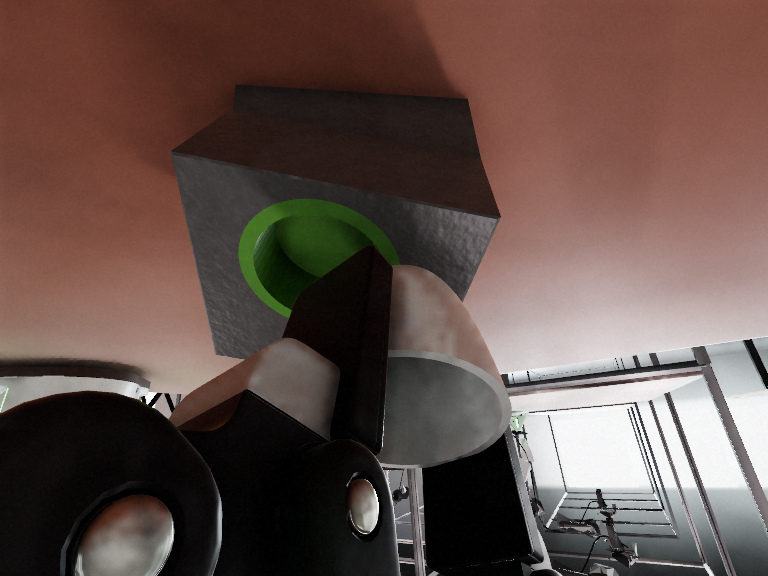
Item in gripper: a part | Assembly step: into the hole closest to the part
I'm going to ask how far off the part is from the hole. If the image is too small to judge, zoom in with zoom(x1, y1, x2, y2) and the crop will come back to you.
zoom(160, 106, 630, 576)
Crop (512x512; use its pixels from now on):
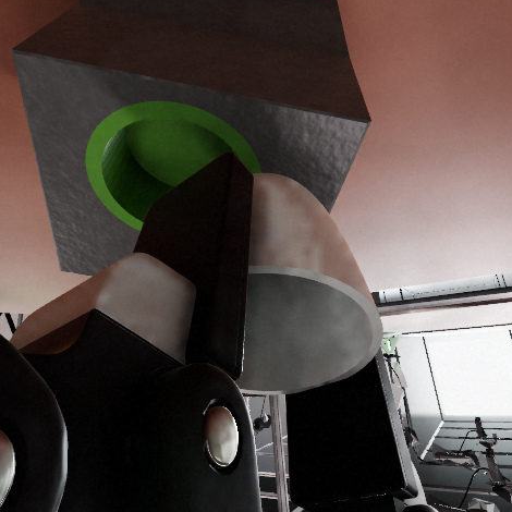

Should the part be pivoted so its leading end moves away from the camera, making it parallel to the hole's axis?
No

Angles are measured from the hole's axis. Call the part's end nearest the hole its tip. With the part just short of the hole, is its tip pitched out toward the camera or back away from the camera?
Back away from the camera

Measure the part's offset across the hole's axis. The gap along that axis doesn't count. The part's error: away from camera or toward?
Toward the camera.

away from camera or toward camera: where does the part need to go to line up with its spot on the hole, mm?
away from camera, 5 mm

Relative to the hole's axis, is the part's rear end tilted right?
Yes

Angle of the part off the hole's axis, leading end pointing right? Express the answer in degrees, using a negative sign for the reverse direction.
-2

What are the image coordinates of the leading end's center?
x=263, y=214

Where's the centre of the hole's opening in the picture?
x=174, y=182

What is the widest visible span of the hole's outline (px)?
148 px

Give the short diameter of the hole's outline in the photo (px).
111 px

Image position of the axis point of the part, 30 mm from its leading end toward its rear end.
x=264, y=314

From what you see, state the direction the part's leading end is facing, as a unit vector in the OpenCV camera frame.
[0.04, -0.63, 0.78]

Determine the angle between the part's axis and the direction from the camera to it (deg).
41°

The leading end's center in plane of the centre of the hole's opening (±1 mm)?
No

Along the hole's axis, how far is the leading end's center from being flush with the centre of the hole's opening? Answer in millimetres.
12 mm

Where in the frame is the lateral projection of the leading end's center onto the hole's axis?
x=164, y=211

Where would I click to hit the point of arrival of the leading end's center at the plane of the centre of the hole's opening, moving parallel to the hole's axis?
x=265, y=184
